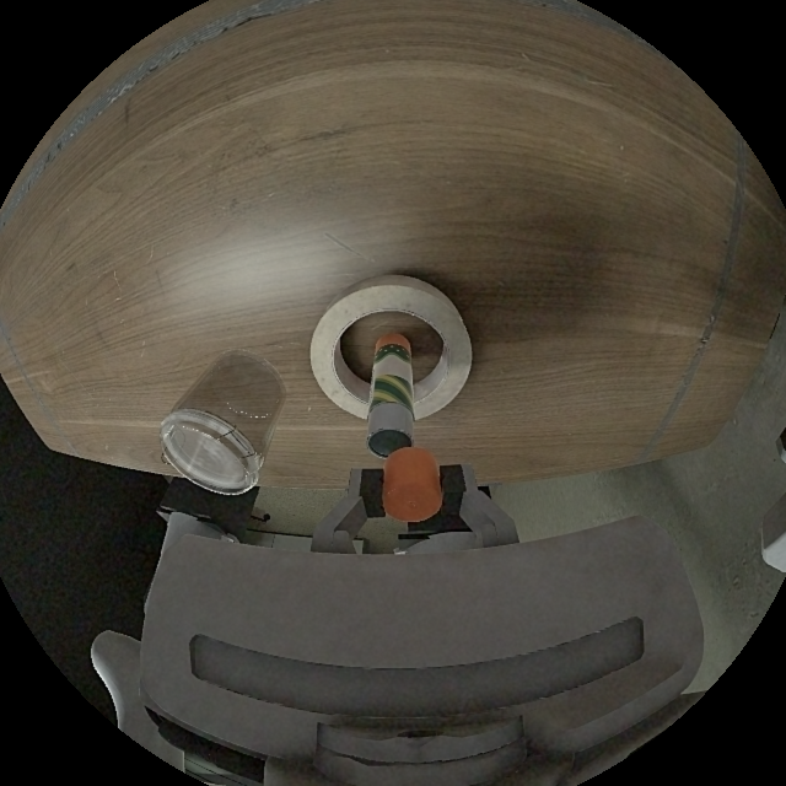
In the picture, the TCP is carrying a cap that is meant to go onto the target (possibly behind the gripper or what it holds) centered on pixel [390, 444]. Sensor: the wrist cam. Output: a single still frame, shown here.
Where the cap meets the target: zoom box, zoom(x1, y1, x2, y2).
zoom(340, 390, 490, 540)
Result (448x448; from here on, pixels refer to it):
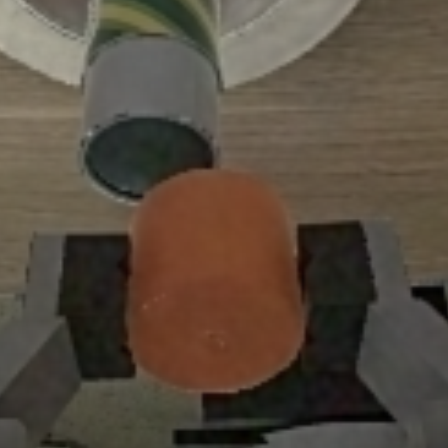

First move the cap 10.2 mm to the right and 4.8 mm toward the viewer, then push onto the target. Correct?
No. That move goes the wrong way. Tilt the cap's tail end 11.5° away from the viewer, pivoting on its leading end. Shift the cap 10.2 mm to the left and 4.8 mm toward the viewer. Then guide it straight on.

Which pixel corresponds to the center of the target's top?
(149, 162)

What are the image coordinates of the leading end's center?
(210, 231)

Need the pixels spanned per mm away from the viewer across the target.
3.9

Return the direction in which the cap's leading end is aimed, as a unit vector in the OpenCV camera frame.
[0.02, -0.45, 0.89]

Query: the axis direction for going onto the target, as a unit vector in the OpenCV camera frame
[0.02, -0.62, 0.78]

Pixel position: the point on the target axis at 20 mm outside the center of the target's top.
(146, 258)

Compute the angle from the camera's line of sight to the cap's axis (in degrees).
41.4

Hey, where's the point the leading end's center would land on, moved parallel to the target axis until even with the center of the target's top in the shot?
(208, 180)
